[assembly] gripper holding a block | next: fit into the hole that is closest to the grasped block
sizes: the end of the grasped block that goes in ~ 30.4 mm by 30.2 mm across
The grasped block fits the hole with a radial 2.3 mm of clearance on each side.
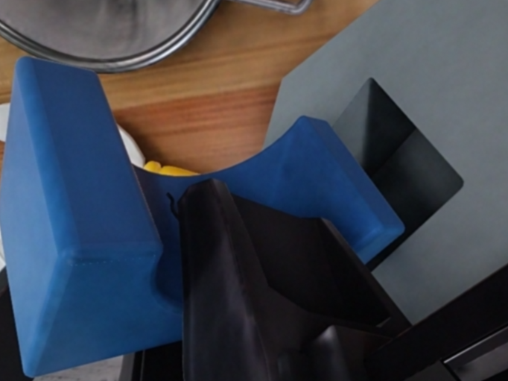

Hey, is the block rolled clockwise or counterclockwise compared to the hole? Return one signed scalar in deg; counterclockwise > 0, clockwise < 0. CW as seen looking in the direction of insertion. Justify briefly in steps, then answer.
Across its leading end, its midline runs from (289, 169) to (356, 273)
Matched to the hole, that would run from (287, 171) to (359, 270)
So it's rolled about 3° clockwise
So: -3
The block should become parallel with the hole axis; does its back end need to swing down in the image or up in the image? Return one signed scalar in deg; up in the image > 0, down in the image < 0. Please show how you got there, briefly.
Leading end at (320, 217)
50 mm back along its center line: (95, 220)
If it were straight, that would be at (84, 170)
The difference has a component of 41.8 px down in the image
At about 6.77 px/mm, that's 41.8 / 6.77 = 6.2 mm
Its back end leans asin(6.2 / 50) = 7° that way, so its leading end points up in the image
So: 7
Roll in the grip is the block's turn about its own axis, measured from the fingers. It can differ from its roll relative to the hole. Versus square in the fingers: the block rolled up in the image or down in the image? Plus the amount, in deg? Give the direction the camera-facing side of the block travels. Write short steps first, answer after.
Across its leading end, its midline runs from (289, 169) to (356, 273)
Square in the fingers, that would run from (288, 170) to (358, 272)
So it's rolled about 2° down in the image
So: 2 degrees down
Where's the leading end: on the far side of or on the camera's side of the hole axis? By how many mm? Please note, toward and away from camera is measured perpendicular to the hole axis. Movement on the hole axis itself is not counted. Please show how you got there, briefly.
Leading end at (320, 217), hole at (354, 188)
Gap along the axis ≈ 3.3 mm
Pushed straight in, it lands at (330, 219)
Its miss has a component of 14.9 px away from the camera
Scale that way ≈ 3.3 px/mm
Offset = 14.9 / 3.3 = 4.5 mm
So: 4.5 mm to the far side
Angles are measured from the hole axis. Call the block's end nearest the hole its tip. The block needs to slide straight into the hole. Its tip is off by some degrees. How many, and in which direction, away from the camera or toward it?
9 degrees, away from the camera.
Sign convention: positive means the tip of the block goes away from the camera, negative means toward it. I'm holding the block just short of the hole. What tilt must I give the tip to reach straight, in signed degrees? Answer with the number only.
-9
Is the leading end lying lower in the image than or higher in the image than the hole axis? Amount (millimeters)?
7.8 mm lower
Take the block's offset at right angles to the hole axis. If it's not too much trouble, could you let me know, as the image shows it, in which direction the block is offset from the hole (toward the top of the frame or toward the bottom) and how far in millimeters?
Toward the bottom of the frame, 7.8 mm
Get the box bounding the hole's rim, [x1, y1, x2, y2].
[283, 75, 470, 301]
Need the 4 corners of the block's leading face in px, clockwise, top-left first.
(328, 119), (412, 227), (313, 309), (256, 210)
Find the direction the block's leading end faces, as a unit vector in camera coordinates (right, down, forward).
[0.75, -0.05, 0.65]
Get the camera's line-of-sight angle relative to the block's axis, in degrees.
39
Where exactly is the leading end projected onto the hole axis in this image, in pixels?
(344, 185)
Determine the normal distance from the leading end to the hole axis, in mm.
9.0
